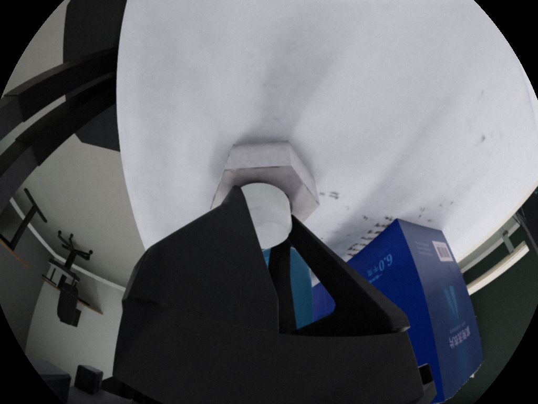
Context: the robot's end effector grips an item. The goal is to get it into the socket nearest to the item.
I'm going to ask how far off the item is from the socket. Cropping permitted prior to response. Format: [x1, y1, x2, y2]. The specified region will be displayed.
[190, 120, 330, 260]
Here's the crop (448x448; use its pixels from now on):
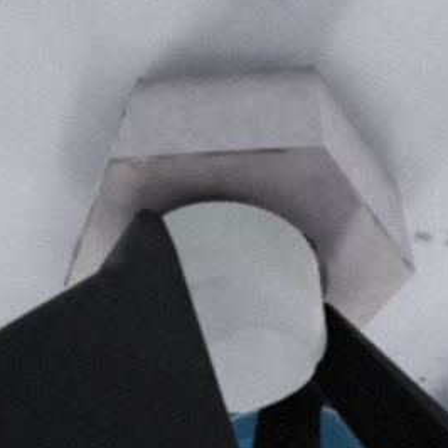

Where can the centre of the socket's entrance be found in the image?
x=234, y=282

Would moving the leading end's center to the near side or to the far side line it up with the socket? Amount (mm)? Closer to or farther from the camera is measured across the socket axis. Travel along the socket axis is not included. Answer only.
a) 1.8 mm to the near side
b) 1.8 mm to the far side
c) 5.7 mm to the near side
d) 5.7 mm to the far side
d

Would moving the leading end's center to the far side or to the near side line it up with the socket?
Far side

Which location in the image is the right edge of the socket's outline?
x=327, y=288

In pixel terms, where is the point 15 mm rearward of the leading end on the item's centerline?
x=218, y=348

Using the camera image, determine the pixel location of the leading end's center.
x=222, y=279

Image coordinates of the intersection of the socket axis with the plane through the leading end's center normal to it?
x=232, y=302

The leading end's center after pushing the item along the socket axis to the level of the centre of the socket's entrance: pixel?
x=224, y=259

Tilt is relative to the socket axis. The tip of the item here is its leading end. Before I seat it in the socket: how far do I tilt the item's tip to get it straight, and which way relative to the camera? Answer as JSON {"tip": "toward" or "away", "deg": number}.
{"tip": "toward", "deg": 5}

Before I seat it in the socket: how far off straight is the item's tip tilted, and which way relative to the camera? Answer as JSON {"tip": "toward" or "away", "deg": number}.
{"tip": "away", "deg": 5}

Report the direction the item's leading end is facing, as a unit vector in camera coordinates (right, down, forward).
[0.01, -0.65, 0.76]
